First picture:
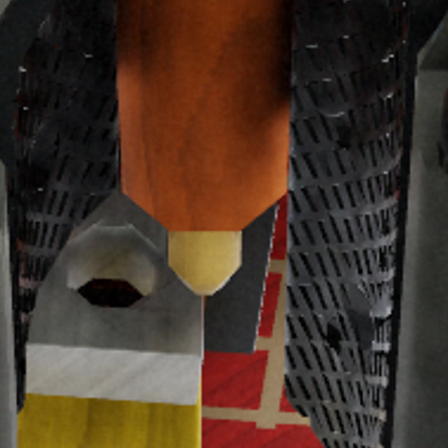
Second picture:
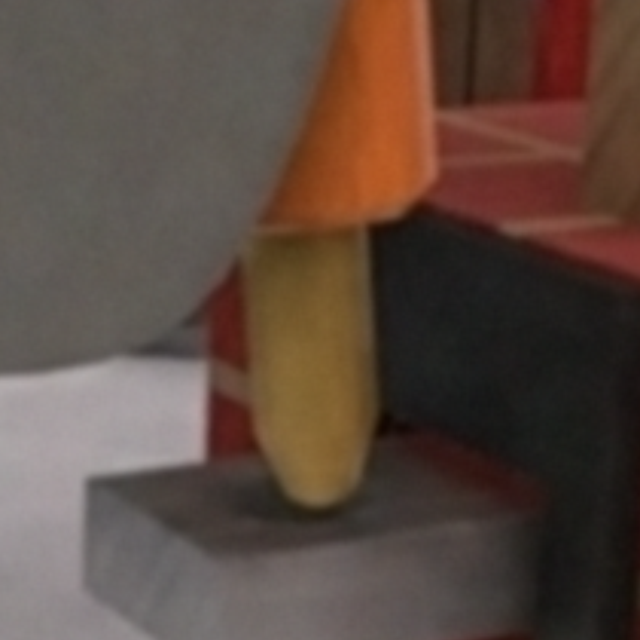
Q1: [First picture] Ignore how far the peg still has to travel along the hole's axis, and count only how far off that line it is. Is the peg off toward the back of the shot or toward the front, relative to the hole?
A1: Toward the front
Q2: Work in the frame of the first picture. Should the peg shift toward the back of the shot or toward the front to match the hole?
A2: Toward the back
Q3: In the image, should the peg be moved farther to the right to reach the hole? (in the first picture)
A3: No
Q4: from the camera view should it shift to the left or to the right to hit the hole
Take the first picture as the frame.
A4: to the left
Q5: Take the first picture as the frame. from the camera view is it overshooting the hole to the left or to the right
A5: to the right
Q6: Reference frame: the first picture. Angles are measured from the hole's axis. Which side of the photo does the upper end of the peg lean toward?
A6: The left.
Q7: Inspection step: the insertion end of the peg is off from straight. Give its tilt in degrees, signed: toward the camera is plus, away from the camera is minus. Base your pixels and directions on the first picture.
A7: -5°
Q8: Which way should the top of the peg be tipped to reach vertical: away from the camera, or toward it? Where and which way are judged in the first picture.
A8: away
